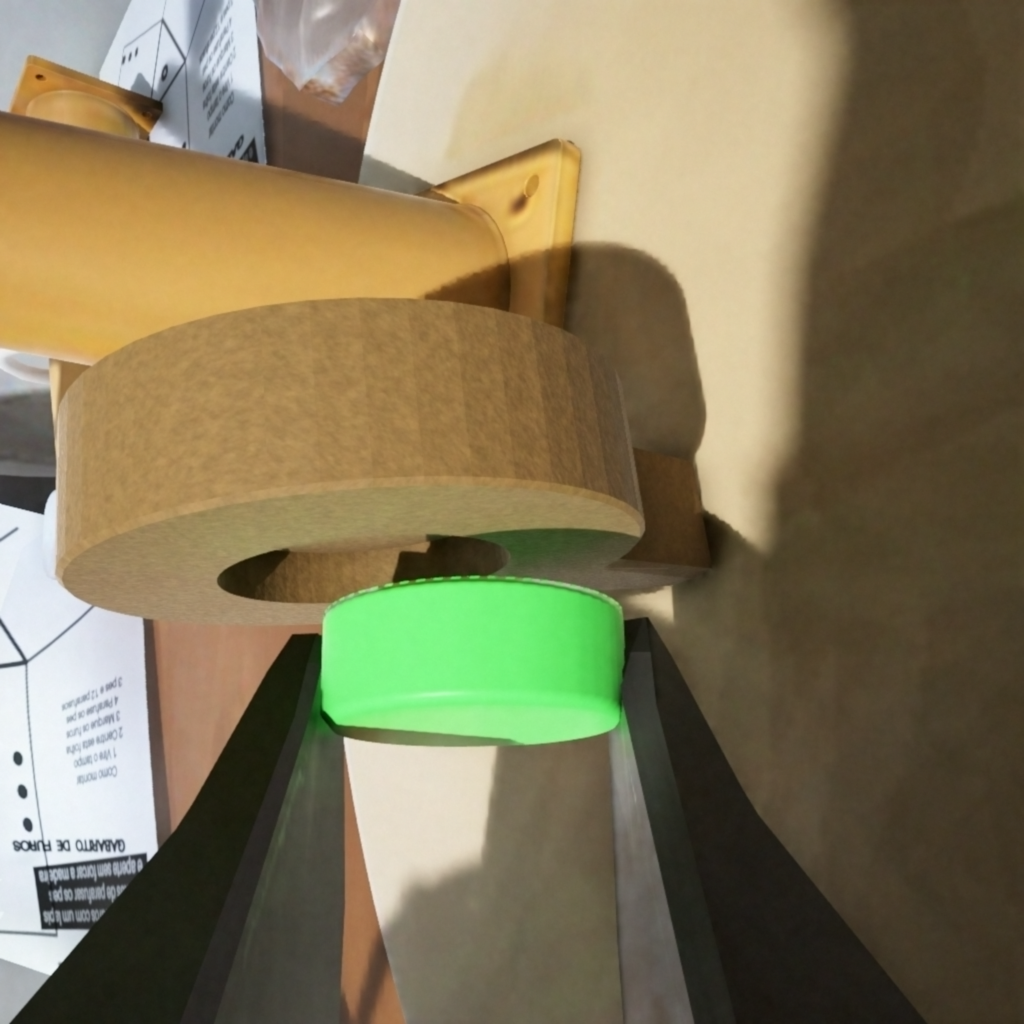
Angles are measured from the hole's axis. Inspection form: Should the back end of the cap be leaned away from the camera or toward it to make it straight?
The back end should be leaned 5° away from the camera.

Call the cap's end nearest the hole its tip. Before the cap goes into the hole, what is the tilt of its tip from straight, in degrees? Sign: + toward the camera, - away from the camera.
-5°

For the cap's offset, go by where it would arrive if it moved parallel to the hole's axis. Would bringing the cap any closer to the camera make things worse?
Yes

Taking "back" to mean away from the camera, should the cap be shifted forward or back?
back

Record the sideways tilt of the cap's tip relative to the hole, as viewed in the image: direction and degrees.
Right, 6°

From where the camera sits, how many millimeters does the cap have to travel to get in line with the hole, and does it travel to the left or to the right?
11.7 mm, to the left
